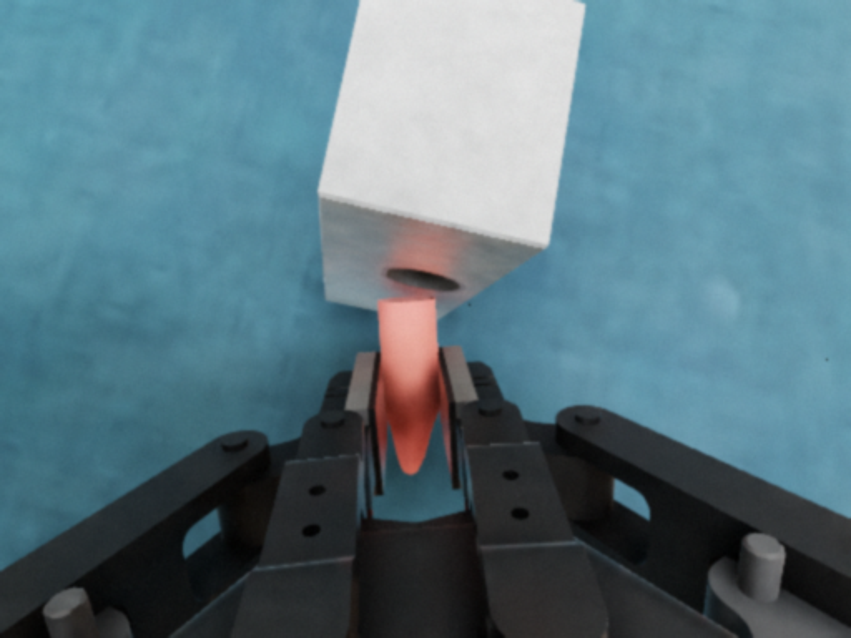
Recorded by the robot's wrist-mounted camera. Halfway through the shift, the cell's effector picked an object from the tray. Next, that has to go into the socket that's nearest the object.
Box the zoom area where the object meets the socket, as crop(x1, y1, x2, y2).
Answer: crop(280, 230, 570, 520)
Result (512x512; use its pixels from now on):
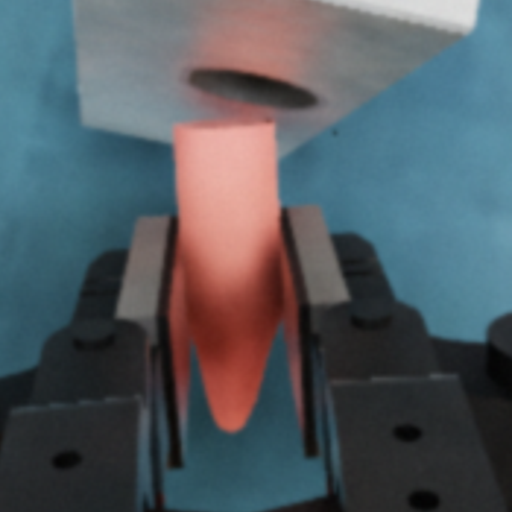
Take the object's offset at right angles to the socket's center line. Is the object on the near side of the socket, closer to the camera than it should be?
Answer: No
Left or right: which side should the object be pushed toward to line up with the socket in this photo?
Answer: right
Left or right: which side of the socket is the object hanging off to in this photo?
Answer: left
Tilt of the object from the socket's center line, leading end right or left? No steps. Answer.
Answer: left
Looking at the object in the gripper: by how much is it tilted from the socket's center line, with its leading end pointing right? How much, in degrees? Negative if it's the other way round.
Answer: -13.5
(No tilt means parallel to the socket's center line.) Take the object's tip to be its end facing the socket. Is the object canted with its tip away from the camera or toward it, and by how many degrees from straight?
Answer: Tip toward the camera, 15.7°
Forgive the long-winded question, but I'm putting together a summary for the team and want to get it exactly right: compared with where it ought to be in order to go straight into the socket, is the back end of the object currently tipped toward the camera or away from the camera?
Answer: Away
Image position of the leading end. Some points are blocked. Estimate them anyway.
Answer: [222, 123]
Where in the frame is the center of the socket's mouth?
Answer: [251, 89]
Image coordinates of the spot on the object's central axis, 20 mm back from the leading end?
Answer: [229, 253]
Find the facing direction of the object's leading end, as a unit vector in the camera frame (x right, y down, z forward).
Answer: [-0.05, -0.99, -0.12]
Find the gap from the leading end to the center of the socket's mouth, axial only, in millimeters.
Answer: 3.1
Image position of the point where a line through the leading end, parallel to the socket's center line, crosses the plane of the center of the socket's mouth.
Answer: [226, 103]
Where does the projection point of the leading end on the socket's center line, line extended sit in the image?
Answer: [247, 111]
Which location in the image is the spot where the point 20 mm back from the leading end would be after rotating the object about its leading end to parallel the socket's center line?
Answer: [197, 254]
